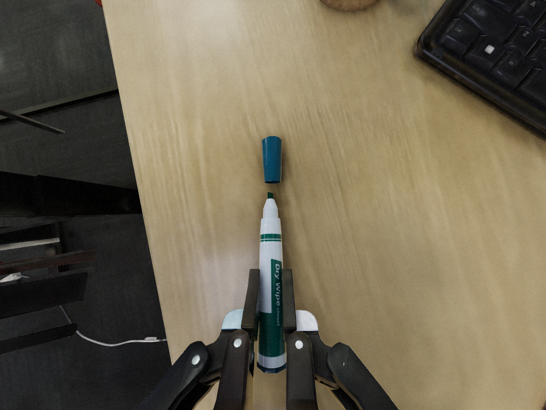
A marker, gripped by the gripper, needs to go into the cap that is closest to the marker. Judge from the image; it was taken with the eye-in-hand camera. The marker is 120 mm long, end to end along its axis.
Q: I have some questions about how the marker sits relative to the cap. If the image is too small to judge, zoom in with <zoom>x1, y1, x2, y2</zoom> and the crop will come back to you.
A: <zoom>220, 140, 320, 240</zoom>
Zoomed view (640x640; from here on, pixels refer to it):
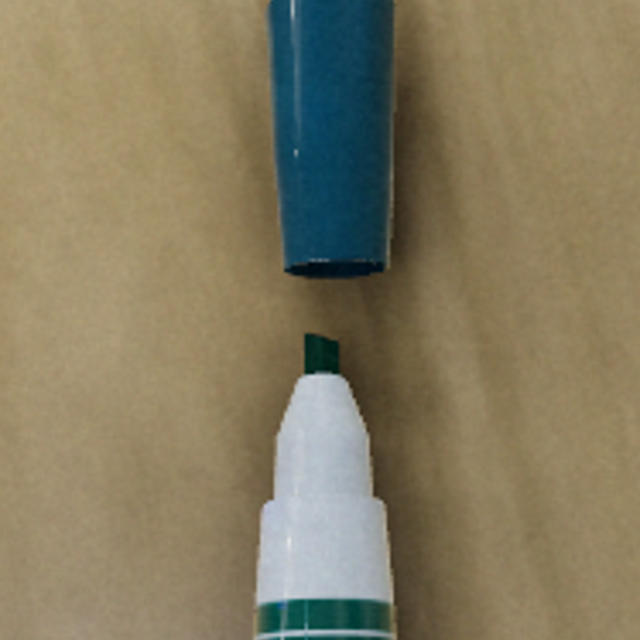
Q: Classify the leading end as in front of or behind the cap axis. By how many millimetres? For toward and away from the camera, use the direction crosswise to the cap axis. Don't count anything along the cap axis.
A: Hard to tell from this view: somewhere between 2.0 mm in front and 9.0 mm behind. A closer look or another angle would help.
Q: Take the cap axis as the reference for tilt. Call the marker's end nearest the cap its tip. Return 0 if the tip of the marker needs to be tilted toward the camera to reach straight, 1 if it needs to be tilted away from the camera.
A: 0
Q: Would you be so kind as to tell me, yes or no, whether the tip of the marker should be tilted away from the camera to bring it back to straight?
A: No
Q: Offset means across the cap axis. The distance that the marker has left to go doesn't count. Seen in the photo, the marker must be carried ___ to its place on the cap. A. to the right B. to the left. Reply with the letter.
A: A
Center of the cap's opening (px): (336, 269)
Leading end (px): (318, 330)
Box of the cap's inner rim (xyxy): [287, 260, 385, 278]
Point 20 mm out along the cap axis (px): (340, 421)
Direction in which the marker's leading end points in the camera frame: [-0.01, -0.95, 0.30]
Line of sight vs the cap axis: 80°
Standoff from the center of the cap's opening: 7.4 mm
